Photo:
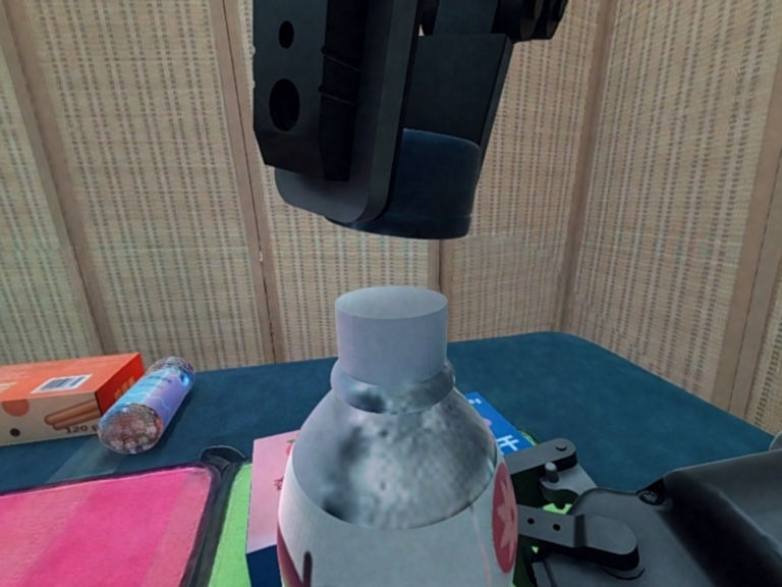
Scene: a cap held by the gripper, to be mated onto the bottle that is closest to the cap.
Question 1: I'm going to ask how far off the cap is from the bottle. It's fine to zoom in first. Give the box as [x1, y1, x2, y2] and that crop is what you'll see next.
[210, 40, 540, 370]
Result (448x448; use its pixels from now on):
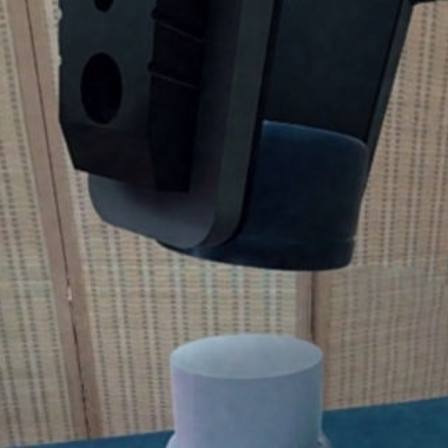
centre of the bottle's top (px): (246, 351)
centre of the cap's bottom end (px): (253, 250)
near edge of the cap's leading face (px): (253, 268)
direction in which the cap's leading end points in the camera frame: [-0.12, 0.93, 0.35]
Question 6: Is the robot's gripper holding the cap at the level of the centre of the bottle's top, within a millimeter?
no
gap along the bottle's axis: 18 mm
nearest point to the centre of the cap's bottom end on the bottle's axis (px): (245, 249)
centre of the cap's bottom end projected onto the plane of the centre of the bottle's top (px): (253, 353)
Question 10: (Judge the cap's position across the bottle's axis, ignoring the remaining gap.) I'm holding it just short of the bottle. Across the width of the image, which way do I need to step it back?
To the left.
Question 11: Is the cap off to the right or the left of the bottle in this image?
The right
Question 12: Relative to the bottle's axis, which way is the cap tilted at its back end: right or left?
right
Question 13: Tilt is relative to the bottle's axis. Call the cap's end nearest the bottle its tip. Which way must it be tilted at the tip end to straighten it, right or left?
right
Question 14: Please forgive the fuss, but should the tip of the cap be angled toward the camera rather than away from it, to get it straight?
Yes
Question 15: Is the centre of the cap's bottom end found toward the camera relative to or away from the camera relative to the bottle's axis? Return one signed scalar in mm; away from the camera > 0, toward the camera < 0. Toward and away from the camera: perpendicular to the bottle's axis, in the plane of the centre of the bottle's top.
-1
